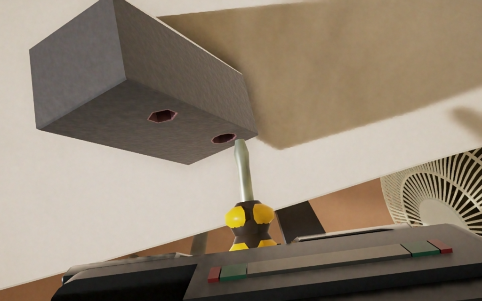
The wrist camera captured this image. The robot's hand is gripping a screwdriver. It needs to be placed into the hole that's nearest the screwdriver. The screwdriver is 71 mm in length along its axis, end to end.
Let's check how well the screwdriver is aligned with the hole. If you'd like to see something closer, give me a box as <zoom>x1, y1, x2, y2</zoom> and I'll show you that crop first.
<zoom>160, 80, 310, 230</zoom>
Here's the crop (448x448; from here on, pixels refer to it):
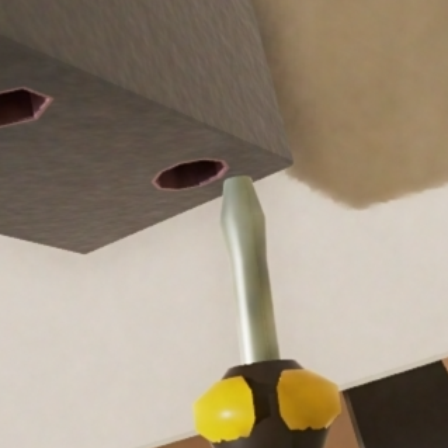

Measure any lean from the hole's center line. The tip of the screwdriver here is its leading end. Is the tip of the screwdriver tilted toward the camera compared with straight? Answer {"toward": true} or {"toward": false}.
{"toward": true}

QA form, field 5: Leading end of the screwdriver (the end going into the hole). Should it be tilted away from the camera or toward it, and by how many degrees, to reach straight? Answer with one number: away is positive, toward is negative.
5.5°
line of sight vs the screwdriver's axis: 75.6 degrees
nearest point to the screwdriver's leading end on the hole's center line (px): (197, 203)
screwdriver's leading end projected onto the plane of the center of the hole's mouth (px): (230, 150)
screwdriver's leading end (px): (237, 179)
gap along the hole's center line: 3.8 mm

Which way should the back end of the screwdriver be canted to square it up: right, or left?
It should be canted right.

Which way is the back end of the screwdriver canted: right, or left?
It's canted left.

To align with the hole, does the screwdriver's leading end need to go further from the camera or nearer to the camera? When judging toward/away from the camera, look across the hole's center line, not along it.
further

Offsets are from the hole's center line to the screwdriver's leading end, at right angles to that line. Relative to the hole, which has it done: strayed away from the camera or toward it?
toward

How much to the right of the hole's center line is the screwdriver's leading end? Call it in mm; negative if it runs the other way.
5.4
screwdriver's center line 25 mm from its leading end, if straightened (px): (288, 382)
